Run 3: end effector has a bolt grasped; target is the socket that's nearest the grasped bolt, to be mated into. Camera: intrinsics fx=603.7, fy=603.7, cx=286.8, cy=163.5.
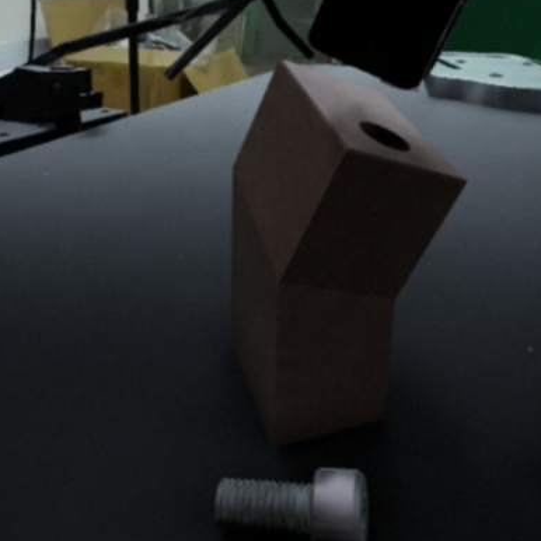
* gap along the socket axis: 9.5 mm
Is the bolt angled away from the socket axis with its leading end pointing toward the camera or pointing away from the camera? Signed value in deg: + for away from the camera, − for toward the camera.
-1
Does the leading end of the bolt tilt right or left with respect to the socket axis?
right
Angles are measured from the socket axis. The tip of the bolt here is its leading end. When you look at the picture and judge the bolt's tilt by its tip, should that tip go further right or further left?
The tip should go further left.
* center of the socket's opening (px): (384, 136)
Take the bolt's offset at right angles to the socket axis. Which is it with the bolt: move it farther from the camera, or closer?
Move it closer to the camera, 3.1 mm.
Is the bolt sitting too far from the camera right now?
Yes
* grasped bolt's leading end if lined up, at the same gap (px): (407, 93)
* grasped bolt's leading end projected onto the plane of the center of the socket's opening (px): (377, 127)
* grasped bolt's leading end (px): (399, 85)
